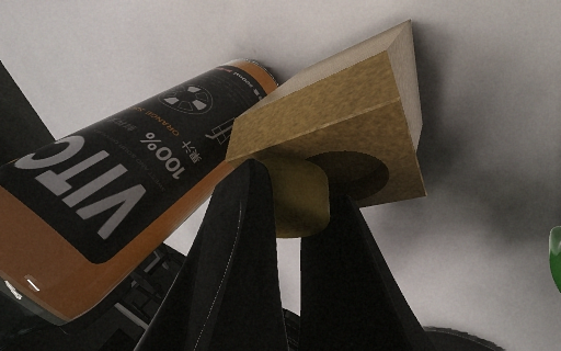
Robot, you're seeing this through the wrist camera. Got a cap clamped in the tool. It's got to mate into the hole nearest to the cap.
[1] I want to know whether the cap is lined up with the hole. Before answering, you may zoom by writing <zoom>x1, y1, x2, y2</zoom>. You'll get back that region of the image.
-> <zoom>100, 0, 430, 330</zoom>
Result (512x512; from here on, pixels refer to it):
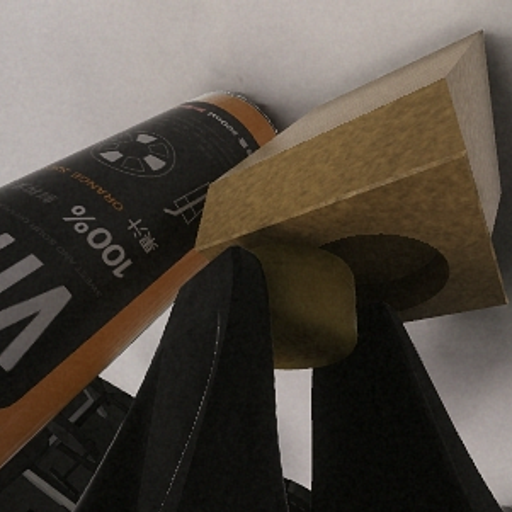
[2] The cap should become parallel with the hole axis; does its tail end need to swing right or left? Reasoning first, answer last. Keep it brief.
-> Leading end at (286, 283)
10 mm back along its center line: (286, 321)
If it were straight, that would be at (283, 321)
The difference has a component of 2.1 px right
At about 4.49 px/mm, that's 2.1 / 4.49 = 0.5 mm
Its tail end leans asin(0.5 / 10) = 3° that way, so its leading end points left
Answer: left
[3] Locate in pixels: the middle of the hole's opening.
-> (368, 281)
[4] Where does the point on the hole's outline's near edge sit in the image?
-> (376, 233)
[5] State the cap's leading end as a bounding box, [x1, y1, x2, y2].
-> [220, 243, 353, 312]
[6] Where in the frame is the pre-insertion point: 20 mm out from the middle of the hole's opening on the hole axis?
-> (374, 364)
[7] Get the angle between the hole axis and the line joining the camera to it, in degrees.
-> 58
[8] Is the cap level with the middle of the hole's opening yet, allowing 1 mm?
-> yes
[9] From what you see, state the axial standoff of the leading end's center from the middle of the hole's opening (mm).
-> 1.0
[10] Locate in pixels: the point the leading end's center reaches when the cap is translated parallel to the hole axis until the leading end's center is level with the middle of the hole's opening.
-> (286, 279)
